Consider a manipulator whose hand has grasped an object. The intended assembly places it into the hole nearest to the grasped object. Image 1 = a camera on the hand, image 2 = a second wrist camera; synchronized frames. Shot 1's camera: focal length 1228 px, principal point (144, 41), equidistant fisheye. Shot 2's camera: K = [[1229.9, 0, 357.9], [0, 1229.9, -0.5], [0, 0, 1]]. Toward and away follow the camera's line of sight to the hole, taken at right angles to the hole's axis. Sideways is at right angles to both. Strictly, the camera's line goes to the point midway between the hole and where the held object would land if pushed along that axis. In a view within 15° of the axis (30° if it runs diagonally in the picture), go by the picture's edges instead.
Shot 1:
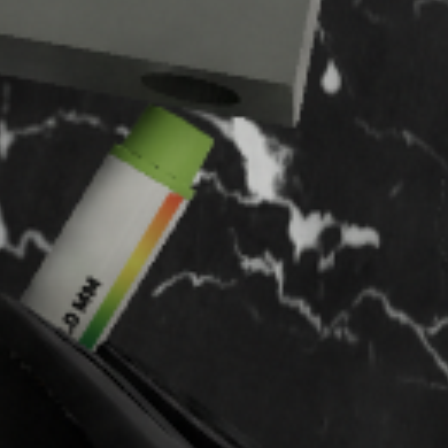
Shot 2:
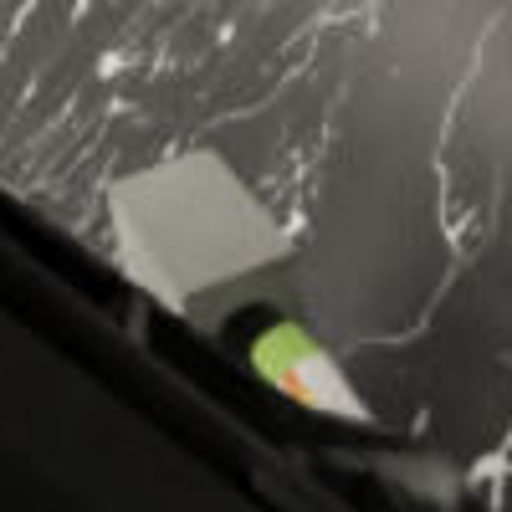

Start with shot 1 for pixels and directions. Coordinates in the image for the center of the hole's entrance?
(190, 89)

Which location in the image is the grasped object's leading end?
(182, 121)

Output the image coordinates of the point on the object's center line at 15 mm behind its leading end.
(115, 232)

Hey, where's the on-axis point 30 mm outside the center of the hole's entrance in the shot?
(133, 348)

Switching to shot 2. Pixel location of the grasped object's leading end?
(274, 341)

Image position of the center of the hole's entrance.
(249, 333)

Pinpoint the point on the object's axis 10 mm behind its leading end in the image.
(308, 391)

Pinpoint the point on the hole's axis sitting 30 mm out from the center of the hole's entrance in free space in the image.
(339, 457)

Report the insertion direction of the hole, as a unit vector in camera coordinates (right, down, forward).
[-0.48, -0.35, 0.80]

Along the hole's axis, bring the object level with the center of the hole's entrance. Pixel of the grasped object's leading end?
(266, 329)

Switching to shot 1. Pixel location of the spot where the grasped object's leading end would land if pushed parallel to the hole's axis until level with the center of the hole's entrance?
(188, 95)

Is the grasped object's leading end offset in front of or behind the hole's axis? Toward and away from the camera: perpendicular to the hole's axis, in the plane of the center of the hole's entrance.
behind

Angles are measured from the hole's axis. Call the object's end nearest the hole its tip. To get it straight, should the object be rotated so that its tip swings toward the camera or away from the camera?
Away from the camera

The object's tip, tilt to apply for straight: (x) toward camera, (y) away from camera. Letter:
y

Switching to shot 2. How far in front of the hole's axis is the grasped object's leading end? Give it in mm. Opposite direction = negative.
-1.5

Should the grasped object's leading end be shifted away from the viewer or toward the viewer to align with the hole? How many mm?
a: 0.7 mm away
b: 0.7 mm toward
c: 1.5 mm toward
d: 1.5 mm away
c
